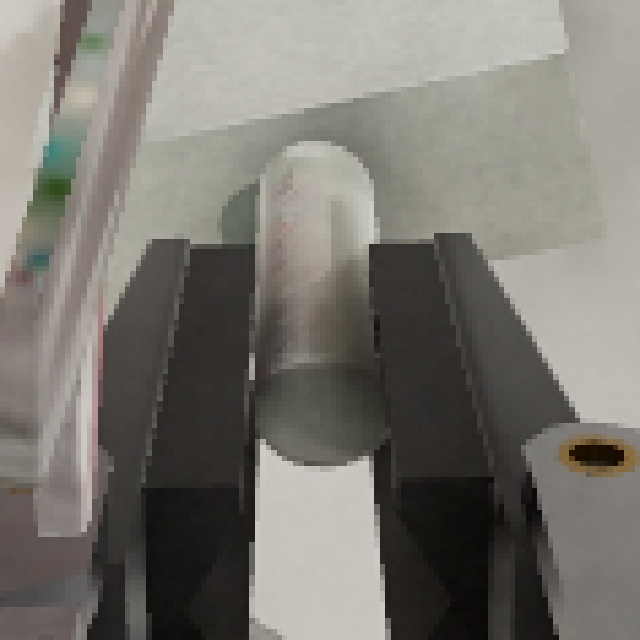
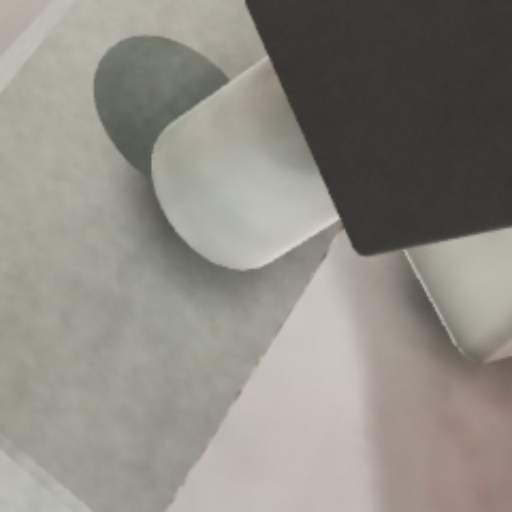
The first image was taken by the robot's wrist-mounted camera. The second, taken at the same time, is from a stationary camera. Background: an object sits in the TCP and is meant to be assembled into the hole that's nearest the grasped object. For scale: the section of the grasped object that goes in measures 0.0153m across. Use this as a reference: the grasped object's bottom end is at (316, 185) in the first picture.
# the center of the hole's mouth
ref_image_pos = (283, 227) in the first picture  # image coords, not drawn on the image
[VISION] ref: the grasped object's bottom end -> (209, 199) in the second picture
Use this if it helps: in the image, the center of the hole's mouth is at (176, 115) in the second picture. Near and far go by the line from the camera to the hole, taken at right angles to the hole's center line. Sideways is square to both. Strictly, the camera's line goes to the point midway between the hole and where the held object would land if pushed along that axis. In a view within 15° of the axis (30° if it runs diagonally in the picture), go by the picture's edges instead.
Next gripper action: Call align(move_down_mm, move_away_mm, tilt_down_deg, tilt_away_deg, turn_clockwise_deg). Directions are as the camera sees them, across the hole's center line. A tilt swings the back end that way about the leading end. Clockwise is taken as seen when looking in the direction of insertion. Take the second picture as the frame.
align(-7.4, 5.5, -7, 1, 0)
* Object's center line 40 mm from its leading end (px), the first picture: (313, 377)
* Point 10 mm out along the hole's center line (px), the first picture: (281, 276)
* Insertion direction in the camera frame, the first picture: [-0.03, -0.56, 0.83]
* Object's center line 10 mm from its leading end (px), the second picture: (279, 153)
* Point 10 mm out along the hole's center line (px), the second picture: (236, 56)
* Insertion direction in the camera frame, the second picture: [-0.53, 0.53, 0.67]
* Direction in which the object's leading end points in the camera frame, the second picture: [-0.59, 0.43, 0.68]
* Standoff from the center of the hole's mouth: 1 mm
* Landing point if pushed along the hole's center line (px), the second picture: (203, 205)
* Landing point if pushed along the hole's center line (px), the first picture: (316, 180)
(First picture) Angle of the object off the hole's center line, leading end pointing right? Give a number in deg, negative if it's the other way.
0
